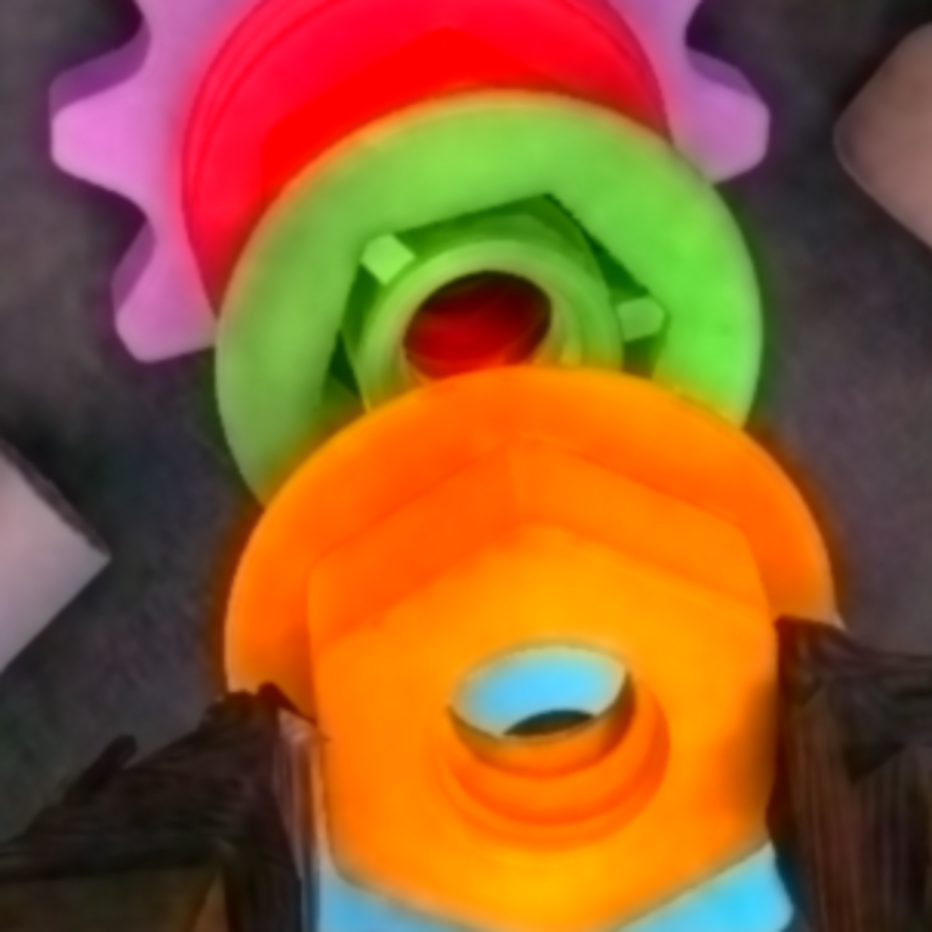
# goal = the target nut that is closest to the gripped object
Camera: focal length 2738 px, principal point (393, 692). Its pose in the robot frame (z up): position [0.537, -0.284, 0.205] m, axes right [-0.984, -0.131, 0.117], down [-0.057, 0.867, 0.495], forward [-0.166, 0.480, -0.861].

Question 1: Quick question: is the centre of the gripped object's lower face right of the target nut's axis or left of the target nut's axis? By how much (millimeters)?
left, 3.4 mm
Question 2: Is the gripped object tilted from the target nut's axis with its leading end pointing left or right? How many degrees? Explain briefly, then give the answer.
Leading end at (529, 636)
10 mm back along its center line: (545, 730)
If it were straight, that would be at (559, 725)
The difference has a component of 14.2 px left
At about 18.68 px/mm, that's 14.2 / 18.68 = 0.8 mm
Its back end leans asin(0.8 / 10) = 5° that way, so its leading end points right
So: right, 5°
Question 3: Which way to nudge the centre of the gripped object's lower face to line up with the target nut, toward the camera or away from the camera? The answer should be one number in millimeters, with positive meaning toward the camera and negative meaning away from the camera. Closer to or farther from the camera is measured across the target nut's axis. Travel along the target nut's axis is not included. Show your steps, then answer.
Leading end at (529, 636), target nut at (493, 366)
Gap along the axis ≈ 22.2 mm
Pushed straight on, it lands at (473, 470)
Its miss has a component of 91.0 px away from the camera
Scale that way ≈ 14.34 px/mm
Offset = 91.0 / 14.34 = 6.3 mm
So: 6.3
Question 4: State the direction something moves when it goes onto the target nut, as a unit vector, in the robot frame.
[0.00, 0.00, -1.00]
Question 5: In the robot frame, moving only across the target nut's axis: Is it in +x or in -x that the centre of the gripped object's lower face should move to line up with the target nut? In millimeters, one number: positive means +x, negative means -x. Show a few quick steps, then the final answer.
Move right ≈ 3.4 mm, along [-0.90, -0.44, 0.00]
Move away from the camera ≈ -6.3 mm, along [-0.44, 0.90, 0.00]
x: 3.4 × -0.9 + -6.3 × -0.44 = -0.3 mm
So: -0.3
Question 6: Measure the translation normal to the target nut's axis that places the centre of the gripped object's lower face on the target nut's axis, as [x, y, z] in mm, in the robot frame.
[-0.2, -7.2, 0.0]
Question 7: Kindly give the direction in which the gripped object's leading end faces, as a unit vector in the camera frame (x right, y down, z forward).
[-0.04, -0.52, 0.86]
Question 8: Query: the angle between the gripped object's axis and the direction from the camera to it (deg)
30°
